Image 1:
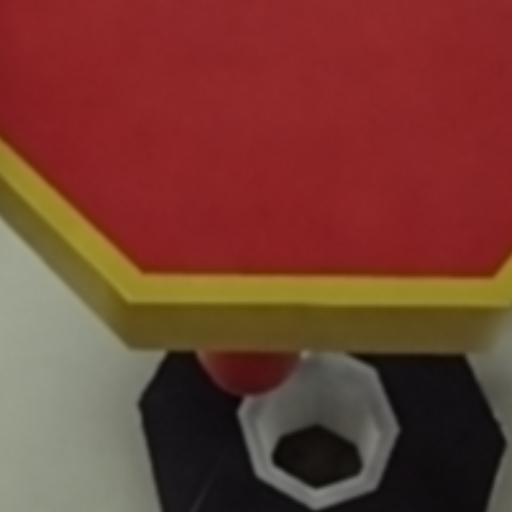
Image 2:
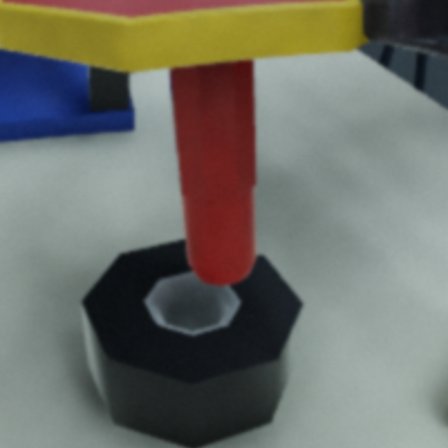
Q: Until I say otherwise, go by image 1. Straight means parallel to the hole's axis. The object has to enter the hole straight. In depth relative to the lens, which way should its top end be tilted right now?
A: Toward the lens

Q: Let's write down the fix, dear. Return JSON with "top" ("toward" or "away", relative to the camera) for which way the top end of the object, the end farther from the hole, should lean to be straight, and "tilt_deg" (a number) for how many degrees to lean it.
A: {"top": "toward", "tilt_deg": 4}

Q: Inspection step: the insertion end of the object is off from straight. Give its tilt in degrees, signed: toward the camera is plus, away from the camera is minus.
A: 4°

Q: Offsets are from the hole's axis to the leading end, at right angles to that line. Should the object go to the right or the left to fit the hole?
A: It should go to the right.

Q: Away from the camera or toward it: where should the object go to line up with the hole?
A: Toward it

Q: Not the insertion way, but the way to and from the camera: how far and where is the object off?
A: 1 mm too far from the camera

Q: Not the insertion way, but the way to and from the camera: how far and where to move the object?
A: 1 mm closer to the camera

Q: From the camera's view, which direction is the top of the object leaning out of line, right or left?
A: Right

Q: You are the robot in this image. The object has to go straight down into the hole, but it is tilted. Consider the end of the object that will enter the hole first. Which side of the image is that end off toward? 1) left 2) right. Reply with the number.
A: 1

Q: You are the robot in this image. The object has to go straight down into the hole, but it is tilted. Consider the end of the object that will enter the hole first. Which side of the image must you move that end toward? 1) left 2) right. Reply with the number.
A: 2
